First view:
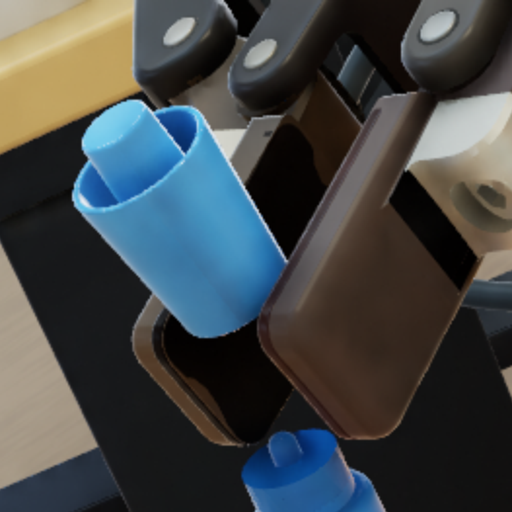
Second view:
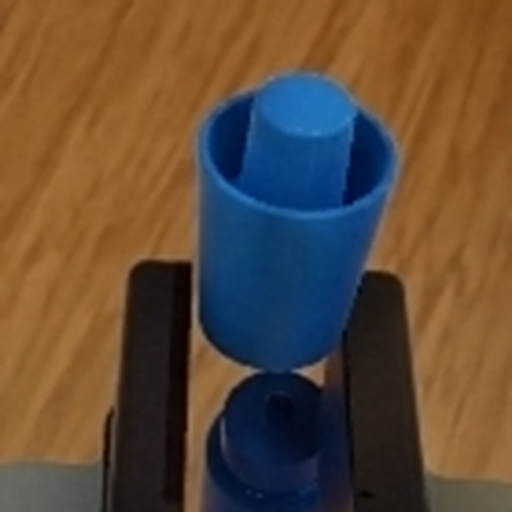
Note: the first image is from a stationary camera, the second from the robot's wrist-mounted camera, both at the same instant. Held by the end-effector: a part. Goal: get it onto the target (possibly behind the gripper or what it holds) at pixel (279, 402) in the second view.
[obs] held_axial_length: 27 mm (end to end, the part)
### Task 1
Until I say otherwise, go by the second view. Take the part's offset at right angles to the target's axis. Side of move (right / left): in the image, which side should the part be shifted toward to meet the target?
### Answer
Right

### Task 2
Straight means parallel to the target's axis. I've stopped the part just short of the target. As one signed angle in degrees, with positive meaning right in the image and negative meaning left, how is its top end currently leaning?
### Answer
3.0°

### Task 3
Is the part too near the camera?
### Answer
Yes

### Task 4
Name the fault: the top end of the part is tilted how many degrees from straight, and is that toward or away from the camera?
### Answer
11.3 degrees away from the camera
